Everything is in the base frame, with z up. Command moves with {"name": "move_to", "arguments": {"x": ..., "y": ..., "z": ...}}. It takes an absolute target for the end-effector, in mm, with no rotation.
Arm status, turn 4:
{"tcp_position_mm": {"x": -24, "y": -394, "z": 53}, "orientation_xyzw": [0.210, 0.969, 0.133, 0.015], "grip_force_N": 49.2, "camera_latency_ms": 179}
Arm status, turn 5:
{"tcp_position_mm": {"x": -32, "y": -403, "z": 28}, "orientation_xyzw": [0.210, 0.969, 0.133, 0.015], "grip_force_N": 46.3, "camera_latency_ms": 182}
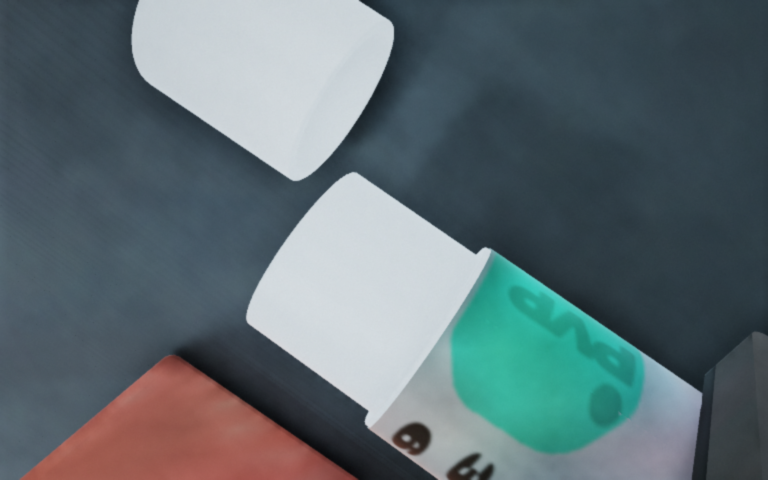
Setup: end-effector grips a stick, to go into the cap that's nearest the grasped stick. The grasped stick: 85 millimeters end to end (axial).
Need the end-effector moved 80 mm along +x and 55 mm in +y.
{"name": "move_to", "arguments": {"x": 48, "y": -348, "z": 28}}
